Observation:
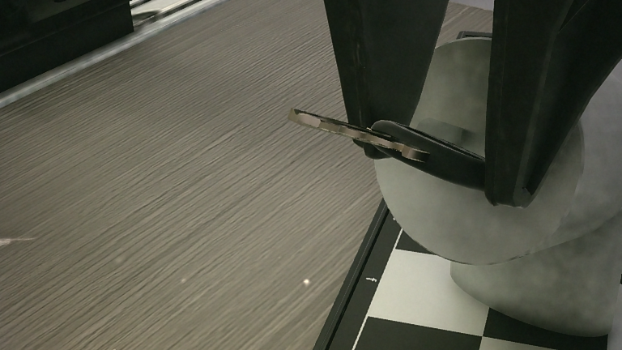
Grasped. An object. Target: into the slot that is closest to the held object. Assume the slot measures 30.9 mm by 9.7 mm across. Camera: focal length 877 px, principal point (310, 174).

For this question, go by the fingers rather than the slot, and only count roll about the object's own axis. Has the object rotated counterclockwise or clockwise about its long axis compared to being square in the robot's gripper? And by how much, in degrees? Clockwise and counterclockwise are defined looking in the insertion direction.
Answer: Clockwise, 5°
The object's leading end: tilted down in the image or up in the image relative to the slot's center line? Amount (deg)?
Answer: Down, 9°
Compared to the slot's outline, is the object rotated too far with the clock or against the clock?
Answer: with
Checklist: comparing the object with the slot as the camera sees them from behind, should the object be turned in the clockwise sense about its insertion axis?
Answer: No
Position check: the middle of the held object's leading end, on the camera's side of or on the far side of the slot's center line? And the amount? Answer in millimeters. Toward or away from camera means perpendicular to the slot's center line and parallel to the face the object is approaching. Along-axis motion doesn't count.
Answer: Camera's side, 5.2 mm
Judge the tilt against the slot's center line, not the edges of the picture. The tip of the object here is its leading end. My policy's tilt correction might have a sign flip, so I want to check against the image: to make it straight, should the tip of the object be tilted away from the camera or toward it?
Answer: The tip should be tilted toward the camera.
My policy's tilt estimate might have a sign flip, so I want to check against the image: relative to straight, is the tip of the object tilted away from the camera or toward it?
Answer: The tip is tilted away from the camera.
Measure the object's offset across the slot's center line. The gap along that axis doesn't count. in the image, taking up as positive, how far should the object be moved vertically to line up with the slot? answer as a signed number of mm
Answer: +2.5 mm
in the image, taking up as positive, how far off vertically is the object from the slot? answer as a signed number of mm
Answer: -2.5 mm
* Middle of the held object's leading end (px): (464, 163)
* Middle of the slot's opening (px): (470, 152)
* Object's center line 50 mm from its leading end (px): (347, 131)
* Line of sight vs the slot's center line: 25°
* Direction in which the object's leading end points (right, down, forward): [0.55, 0.10, 0.83]
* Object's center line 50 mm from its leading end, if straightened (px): (337, 176)
